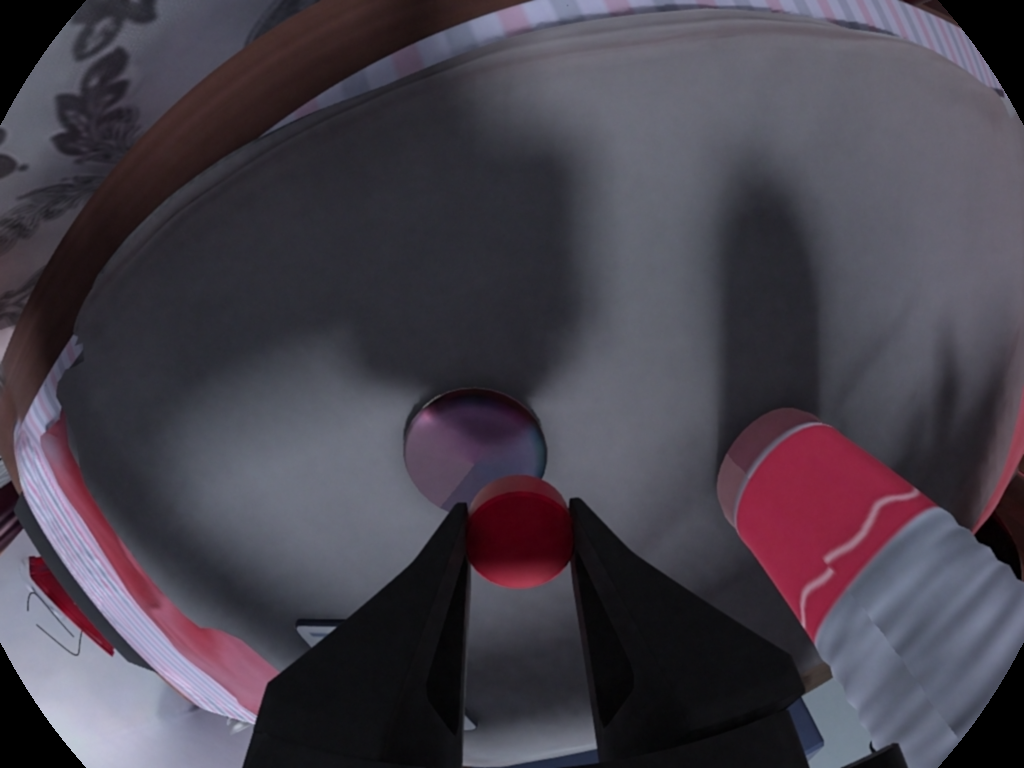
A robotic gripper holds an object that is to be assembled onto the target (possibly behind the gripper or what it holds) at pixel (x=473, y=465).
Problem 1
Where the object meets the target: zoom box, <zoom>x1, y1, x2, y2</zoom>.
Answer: <zoom>340, 250, 670, 580</zoom>
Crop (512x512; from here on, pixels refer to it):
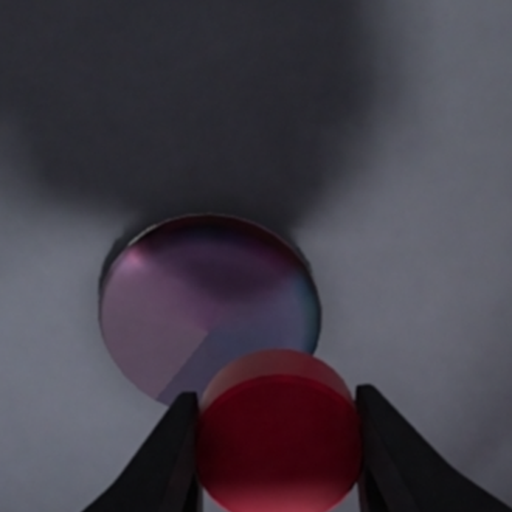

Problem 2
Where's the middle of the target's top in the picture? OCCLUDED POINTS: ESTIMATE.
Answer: (206, 333)

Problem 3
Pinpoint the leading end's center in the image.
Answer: (277, 422)

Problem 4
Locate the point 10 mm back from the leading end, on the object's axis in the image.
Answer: (278, 446)

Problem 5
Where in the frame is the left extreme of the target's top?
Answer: (101, 326)

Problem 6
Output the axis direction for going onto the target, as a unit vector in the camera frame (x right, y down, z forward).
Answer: [-0.02, -0.32, 0.95]

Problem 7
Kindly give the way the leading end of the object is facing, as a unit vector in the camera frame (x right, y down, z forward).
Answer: [-0.01, -0.10, 1.00]

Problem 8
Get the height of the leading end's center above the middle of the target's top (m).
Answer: 0.0334 m

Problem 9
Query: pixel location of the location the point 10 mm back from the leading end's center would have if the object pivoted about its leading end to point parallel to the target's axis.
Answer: (279, 456)

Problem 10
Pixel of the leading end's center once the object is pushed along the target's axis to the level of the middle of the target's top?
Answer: (272, 334)

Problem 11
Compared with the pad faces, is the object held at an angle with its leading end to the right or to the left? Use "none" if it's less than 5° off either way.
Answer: none

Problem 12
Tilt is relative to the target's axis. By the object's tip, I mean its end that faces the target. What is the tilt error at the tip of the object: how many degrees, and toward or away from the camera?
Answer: 13° away from the camera

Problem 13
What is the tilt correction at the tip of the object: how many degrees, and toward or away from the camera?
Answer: 13° toward the camera

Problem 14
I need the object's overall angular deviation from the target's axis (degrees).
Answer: 13°
